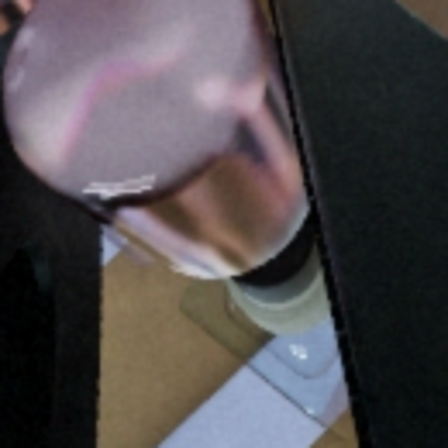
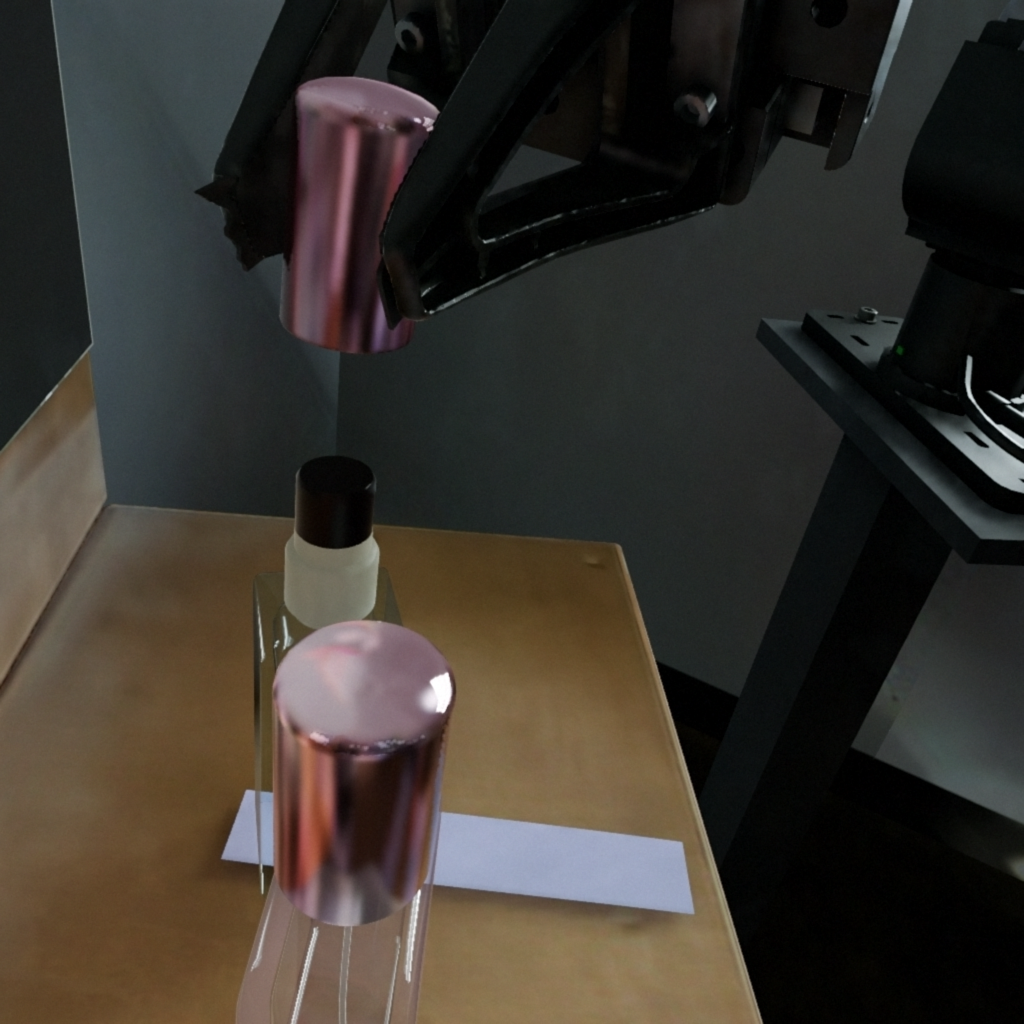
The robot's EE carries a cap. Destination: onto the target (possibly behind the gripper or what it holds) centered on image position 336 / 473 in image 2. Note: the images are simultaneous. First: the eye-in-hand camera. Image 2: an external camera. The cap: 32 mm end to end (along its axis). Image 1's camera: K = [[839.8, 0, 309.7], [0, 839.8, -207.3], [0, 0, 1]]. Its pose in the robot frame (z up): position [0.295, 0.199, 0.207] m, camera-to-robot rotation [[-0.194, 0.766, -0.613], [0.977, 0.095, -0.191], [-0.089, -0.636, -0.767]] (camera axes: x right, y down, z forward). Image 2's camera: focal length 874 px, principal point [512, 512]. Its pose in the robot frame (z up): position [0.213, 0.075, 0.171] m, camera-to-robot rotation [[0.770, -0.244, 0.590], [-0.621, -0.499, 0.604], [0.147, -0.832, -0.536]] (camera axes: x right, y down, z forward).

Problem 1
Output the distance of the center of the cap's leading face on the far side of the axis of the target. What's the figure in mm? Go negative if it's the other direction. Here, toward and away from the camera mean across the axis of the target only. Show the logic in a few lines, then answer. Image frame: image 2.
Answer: Image 2: leading end at [347, 325], target at [336, 473]
Image 1: leading end at [222, 166], target at [264, 228]
Let g be the gap along the axis, d the offset away from image 2's camera, and s the offset to the right in image 2
s ≈ 0.6 mm
In image 2 it looks 21.3 mm out along the axis: 0.86 g + 0.52 d = 21.3
In image 1 it looks 6.7 mm out along the axis: 0.25 g - 0.93 d - 0.26 s = 6.7
Solving: g = 25.1 mm, d = -0.6 mm
Answer: -0.6

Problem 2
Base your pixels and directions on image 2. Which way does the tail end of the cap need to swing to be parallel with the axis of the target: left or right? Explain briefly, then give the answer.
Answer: Leading end at [347, 325]
30 mm back along its center line: [371, 101]
If it were straight, that would be at [358, 99]
The difference has a component of 12.6 px right
At about 8.16 px/mm, that's 12.6 / 8.16 = 1.5 mm
Its tail end leans asin(1.5 / 30) = 3° that way, so its leading end points left
Answer: Left

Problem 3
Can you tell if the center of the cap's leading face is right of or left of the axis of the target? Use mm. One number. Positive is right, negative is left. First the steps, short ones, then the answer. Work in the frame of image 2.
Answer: Leading end at [347, 325], target at [336, 473]
Gap along the axis ≈ 25.2 mm
Pushed straight on, it lands at [340, 476]
Its miss has a component of 3.8 px right
Scale that way ≈ 6.41 px/mm
Offset = 3.8 / 6.41 = 0.6 mm
Answer: 0.6

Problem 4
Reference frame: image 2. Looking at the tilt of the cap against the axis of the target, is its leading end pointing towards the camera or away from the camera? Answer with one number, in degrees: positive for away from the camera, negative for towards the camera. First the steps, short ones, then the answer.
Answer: If it were straight, the cap would be seen about 68° from end-on
It's seen about 68° from end-on
Its tail end leans 68 - 68 = 0°
Answer: 0
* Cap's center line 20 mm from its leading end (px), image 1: [168, 100]
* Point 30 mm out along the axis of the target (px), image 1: [222, 151]
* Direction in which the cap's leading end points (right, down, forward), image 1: [0.13, 0.61, 0.78]
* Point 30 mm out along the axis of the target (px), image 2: [345, 292]
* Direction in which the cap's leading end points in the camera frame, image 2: [-0.20, 0.82, 0.53]
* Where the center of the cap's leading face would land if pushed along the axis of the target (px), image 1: [257, 228]
